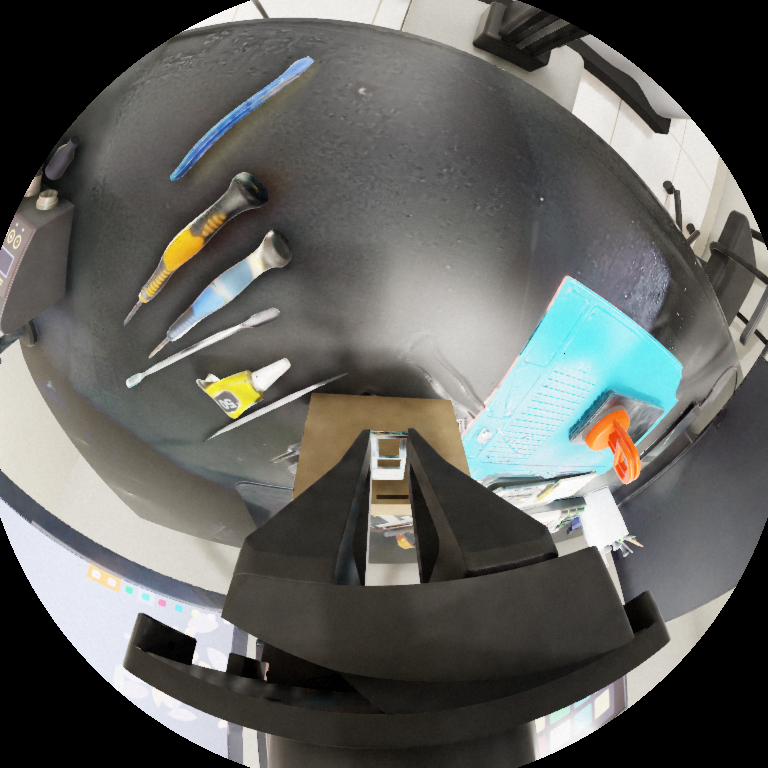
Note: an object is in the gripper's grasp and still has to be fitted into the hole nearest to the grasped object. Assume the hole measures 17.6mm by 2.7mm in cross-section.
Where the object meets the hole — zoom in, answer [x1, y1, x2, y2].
[340, 390, 460, 510]
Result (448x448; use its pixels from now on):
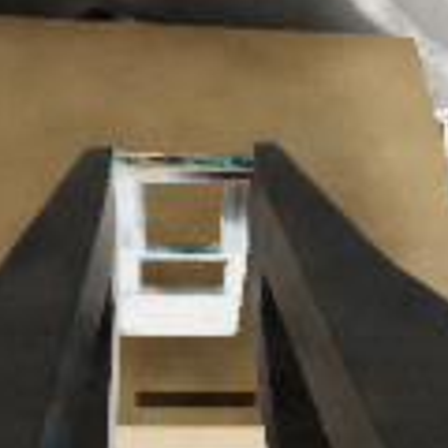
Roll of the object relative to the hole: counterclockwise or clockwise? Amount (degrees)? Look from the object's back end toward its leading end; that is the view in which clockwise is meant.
2.1° clockwise
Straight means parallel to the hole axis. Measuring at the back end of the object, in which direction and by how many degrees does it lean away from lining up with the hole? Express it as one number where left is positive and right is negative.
+4.5°
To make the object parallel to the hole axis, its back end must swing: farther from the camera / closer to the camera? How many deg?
0.1° closer
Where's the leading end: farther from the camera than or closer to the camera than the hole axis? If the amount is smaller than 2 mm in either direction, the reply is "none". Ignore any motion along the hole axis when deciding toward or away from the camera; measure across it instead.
Farther
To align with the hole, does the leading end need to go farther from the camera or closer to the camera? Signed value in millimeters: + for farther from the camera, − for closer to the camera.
-3.5
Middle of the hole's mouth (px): x=197, y=400
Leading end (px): x=176, y=332
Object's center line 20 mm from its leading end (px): x=182, y=250
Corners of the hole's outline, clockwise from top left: x=135, y=391, x=256, y=391, x=258, y=408, x=136, y=407
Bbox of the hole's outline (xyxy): [135, 391, 258, 408]
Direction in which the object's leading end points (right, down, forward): [-0.03, 0.76, 0.65]
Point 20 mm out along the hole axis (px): x=217, y=334
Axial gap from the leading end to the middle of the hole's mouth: 11.8 mm
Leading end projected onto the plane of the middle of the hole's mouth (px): x=167, y=370
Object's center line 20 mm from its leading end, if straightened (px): x=195, y=254
